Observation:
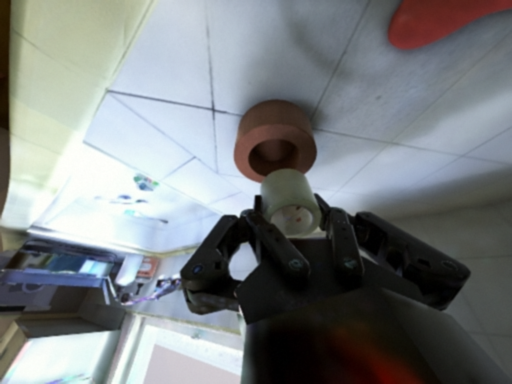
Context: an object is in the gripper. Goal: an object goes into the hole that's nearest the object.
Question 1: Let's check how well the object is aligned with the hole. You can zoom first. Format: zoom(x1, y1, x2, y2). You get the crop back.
zoom(220, 110, 380, 270)
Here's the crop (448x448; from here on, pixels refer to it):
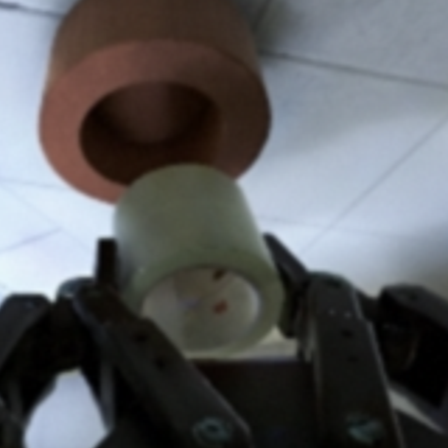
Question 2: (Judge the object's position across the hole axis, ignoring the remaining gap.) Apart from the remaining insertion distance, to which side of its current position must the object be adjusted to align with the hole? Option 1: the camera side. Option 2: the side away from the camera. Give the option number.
1
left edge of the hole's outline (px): (79, 148)
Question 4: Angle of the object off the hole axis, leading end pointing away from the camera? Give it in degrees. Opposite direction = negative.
17
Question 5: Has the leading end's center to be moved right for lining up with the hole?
no
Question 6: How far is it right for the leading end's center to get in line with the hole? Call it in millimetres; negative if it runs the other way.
-9.3
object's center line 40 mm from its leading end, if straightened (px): (186, 314)
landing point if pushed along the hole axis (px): (176, 184)
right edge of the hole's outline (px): (227, 135)
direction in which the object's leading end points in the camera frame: [0.01, -0.62, 0.79]
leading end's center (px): (179, 224)
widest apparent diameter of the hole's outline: 148 px
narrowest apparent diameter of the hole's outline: 107 px
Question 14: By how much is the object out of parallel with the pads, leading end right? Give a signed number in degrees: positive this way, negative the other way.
0
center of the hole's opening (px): (151, 142)
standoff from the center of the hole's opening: 21.3 mm
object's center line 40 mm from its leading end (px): (195, 295)
